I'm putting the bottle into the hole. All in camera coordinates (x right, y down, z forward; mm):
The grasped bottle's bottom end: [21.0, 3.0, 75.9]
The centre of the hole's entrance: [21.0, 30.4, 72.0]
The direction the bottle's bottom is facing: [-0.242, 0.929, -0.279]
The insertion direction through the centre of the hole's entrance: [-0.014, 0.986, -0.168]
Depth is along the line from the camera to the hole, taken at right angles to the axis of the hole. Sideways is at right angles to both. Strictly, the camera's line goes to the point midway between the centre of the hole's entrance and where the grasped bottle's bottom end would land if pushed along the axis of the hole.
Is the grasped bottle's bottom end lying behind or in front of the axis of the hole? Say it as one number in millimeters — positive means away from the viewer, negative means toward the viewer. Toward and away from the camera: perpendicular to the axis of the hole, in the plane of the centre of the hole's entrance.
-1

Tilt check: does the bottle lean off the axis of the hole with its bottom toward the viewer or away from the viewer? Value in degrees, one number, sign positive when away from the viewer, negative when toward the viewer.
-10

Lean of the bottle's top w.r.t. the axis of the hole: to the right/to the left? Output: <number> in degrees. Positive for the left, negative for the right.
-11
